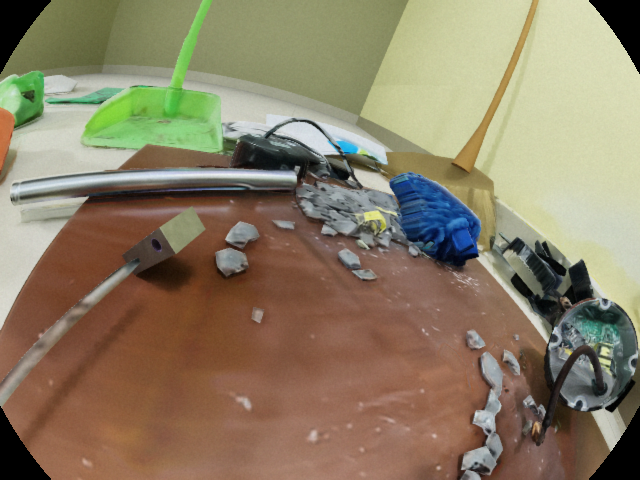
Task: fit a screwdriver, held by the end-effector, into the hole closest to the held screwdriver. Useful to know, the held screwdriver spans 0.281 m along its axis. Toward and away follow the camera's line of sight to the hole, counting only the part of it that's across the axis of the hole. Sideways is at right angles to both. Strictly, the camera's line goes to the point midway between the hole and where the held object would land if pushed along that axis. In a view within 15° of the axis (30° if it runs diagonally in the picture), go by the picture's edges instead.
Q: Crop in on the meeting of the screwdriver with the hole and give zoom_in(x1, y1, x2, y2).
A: zoom_in(80, 190, 200, 310)
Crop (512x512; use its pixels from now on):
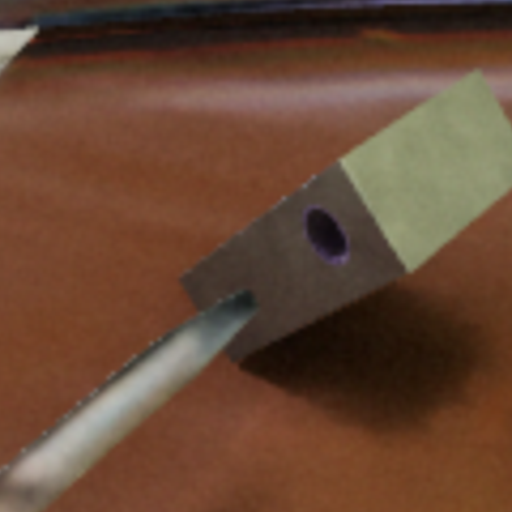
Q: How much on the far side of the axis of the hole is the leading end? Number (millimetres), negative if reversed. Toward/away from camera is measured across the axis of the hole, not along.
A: -4.3
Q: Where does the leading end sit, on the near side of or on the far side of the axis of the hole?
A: Near side
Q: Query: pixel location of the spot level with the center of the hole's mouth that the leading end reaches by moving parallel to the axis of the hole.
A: (341, 226)
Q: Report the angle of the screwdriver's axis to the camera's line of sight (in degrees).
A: 63.6 degrees
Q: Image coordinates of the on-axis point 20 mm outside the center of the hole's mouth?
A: (222, 318)
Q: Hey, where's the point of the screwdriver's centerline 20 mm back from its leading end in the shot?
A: (133, 401)
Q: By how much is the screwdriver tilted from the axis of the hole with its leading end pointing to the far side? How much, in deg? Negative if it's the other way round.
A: -2.0
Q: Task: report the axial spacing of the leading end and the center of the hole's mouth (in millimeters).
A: 17.5 mm
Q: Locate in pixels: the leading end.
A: (250, 299)
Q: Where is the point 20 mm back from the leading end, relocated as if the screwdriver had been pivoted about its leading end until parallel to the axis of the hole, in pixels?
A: (133, 398)
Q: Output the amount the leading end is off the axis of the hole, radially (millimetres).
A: 4.3 mm
